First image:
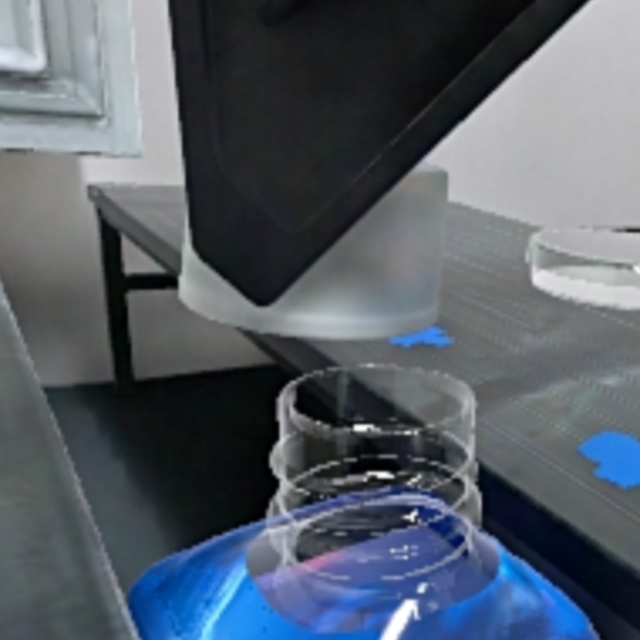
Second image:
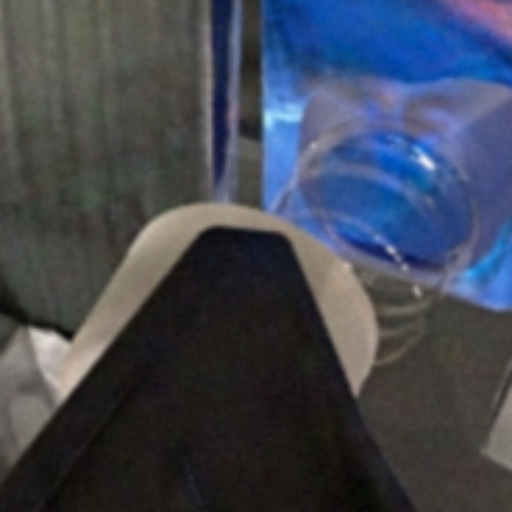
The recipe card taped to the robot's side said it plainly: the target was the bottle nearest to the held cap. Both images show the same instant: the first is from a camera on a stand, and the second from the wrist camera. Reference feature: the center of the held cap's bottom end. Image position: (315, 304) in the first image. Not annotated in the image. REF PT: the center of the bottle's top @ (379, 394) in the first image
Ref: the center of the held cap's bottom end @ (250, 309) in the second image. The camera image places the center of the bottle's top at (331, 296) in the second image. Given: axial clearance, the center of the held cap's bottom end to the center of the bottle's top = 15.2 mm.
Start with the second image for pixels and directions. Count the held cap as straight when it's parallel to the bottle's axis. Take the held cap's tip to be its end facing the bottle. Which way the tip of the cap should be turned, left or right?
It should be turned to the right.
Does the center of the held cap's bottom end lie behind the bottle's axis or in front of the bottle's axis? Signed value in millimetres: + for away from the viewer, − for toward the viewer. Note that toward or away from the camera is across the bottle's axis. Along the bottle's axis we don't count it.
-4
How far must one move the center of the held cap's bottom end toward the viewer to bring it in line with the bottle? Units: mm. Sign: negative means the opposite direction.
-4
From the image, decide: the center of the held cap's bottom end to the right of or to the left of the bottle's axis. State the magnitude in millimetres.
Left, 10 mm
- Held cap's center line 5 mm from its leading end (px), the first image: (318, 275)
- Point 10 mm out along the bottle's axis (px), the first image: (380, 339)
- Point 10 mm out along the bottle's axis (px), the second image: (309, 335)
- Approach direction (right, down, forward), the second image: [0.51, -0.67, 0.54]
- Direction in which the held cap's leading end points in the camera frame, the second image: [0.44, -0.71, 0.55]
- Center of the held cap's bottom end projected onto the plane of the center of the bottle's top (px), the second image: (289, 250)
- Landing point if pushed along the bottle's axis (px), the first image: (316, 389)
